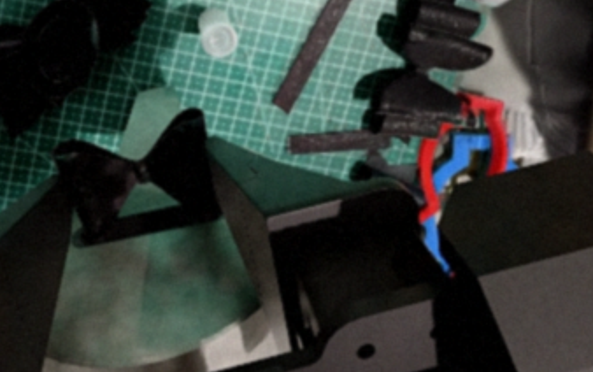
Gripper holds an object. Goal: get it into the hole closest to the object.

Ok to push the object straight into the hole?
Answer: No. Tilt the object's back end 4° away from the viewer, pivoting on its leading end. Then push it straight in.

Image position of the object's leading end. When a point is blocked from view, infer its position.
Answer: (151, 218)

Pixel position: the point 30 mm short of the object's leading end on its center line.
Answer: (130, 140)

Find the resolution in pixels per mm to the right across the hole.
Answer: 3.1

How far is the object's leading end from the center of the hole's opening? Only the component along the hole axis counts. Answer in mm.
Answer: 1.5 mm

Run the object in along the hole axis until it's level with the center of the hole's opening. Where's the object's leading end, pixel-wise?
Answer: (152, 222)
